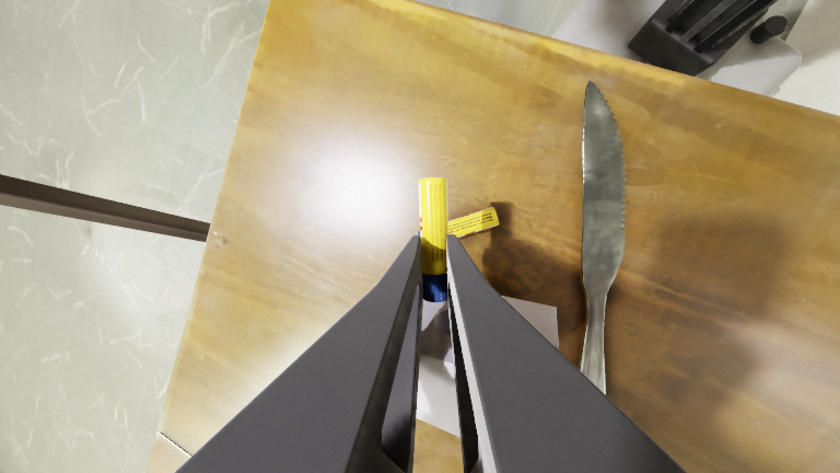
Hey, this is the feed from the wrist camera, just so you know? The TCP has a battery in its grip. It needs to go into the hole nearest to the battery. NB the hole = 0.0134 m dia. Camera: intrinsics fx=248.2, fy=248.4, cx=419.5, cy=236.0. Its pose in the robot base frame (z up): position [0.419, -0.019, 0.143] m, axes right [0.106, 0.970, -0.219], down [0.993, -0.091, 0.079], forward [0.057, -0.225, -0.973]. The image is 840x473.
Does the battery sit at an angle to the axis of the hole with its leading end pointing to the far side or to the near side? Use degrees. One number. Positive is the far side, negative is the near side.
-21
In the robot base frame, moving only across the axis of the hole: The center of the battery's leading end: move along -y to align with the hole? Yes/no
No
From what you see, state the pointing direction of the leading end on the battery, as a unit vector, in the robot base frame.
[1.00, -0.07, -0.01]
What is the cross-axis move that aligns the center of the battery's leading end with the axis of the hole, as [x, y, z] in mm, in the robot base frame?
[0.2, 5.5, -1.4]
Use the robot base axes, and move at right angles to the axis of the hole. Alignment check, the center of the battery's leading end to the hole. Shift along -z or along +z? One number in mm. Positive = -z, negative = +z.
+1.4
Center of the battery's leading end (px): x=436, y=300
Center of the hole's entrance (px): x=451, y=321
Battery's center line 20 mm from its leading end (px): x=434, y=246
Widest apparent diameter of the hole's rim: 35 px
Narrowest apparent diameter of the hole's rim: 26 px
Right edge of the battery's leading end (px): x=450, y=300
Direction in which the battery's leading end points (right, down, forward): [0.04, 1.00, 0.09]
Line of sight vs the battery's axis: 70°
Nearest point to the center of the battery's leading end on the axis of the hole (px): x=451, y=299
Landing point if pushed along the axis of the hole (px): x=437, y=322
